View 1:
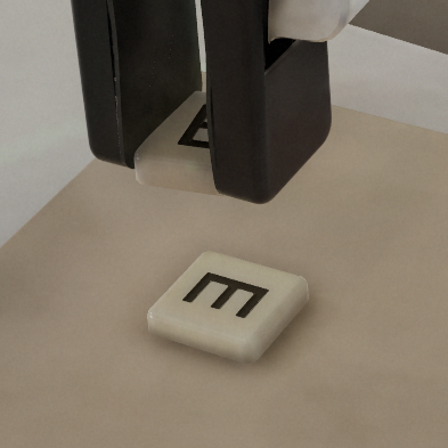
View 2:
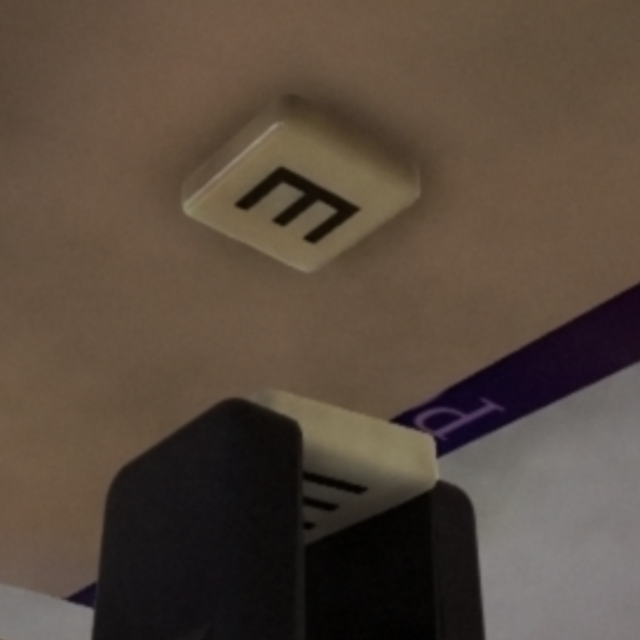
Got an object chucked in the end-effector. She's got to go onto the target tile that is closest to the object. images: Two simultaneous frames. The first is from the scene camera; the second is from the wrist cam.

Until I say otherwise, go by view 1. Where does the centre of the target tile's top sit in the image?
(227, 294)
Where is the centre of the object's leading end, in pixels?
(218, 156)
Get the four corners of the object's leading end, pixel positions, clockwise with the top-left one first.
(181, 114), (302, 130), (258, 202), (132, 184)
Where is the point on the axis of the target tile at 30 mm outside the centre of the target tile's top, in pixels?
(215, 131)
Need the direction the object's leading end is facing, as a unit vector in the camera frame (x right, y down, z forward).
[0.10, 0.78, 0.62]
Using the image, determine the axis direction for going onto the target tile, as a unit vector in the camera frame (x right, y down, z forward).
[0.09, 0.78, 0.62]
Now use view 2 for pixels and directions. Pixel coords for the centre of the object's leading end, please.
(302, 452)
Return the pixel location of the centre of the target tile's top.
(300, 205)
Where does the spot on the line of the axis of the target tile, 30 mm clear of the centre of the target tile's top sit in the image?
(304, 458)
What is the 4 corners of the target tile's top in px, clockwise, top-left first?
(174, 214), (287, 116), (429, 197), (311, 280)
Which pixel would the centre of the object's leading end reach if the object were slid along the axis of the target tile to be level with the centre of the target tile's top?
(298, 225)
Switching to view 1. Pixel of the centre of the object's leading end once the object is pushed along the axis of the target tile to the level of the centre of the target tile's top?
(229, 307)
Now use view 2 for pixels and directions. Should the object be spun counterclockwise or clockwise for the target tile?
Clockwise
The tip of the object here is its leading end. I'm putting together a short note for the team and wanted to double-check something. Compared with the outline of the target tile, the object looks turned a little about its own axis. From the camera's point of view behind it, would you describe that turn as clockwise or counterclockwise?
Counterclockwise
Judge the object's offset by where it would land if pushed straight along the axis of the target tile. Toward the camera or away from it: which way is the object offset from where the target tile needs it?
Away
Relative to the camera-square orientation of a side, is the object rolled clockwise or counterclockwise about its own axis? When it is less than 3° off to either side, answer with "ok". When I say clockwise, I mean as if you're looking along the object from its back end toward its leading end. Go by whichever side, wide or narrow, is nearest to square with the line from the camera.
Clockwise
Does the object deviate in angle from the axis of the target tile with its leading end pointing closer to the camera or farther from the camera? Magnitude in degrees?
0°
